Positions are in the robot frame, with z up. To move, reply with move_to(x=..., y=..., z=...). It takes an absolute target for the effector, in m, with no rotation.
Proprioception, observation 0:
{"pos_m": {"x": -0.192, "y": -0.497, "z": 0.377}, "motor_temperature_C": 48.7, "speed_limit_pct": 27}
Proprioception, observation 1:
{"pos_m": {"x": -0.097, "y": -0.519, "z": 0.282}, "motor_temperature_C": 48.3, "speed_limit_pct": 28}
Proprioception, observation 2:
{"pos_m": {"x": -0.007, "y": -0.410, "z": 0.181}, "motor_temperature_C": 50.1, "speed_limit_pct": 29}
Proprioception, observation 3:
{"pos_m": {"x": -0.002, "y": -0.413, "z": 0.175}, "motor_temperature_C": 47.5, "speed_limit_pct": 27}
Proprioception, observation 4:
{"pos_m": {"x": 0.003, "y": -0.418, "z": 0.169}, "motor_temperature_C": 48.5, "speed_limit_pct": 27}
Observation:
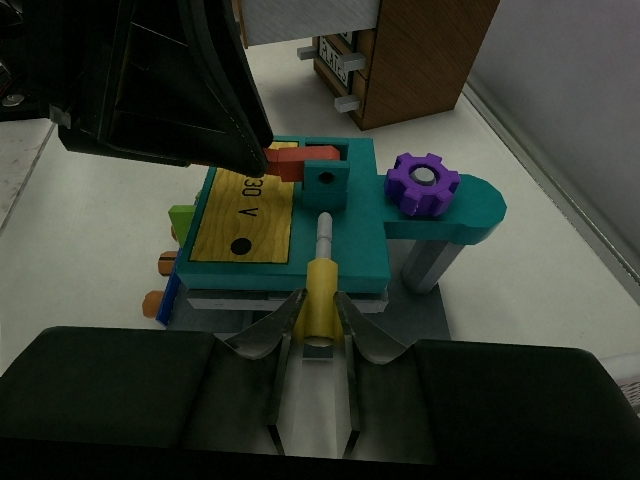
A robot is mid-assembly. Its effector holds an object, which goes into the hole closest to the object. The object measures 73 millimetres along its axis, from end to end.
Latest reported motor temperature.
48.5 C

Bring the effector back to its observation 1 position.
move_to(x=-0.097, y=-0.519, z=0.282)

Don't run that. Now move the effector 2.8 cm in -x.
move_to(x=-0.025, y=-0.418, z=0.169)
